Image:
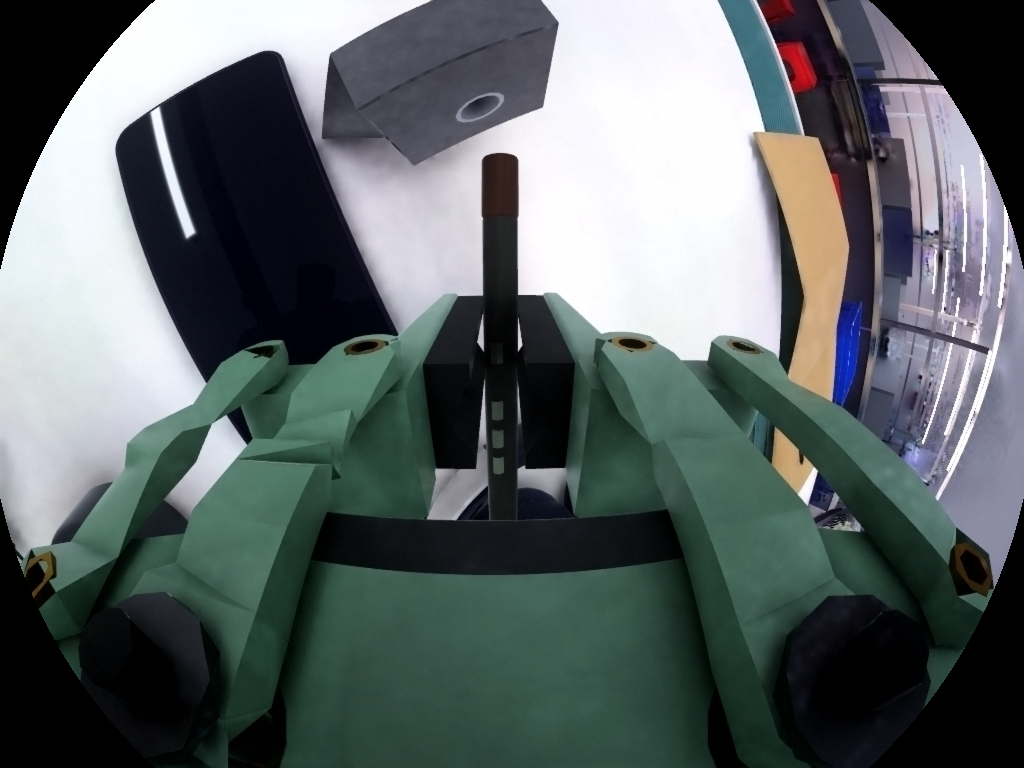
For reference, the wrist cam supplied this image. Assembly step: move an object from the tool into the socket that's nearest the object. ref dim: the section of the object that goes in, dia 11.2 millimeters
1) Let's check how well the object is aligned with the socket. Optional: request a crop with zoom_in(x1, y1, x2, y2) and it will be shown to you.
zoom_in(400, 50, 610, 260)
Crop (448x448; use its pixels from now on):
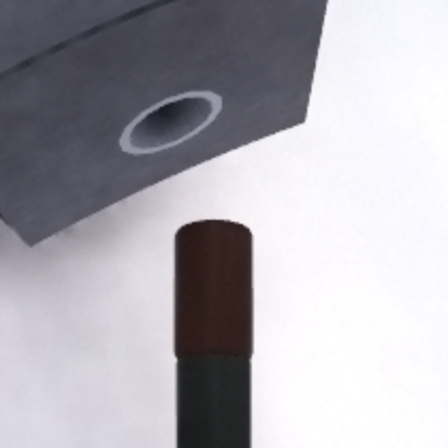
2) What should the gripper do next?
Tilt the object's back end 25.3° right and 4.6° farther from the camera, pivoting on its leading end. Move the object 2.2 mm right. Then slide it straight in.
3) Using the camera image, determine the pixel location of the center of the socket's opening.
(171, 123)
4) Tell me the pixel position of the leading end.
(213, 228)
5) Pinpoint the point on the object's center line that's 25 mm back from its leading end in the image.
(213, 395)
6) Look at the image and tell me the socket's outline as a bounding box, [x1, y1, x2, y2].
[129, 97, 212, 148]
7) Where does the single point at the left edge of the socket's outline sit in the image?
(130, 144)
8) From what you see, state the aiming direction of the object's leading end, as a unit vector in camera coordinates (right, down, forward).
[0.00, -0.96, -0.28]
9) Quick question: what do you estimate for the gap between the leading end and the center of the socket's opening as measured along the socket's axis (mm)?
19.0 mm
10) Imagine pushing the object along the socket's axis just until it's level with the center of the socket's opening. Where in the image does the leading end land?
(157, 128)
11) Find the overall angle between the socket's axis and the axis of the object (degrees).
25.7°
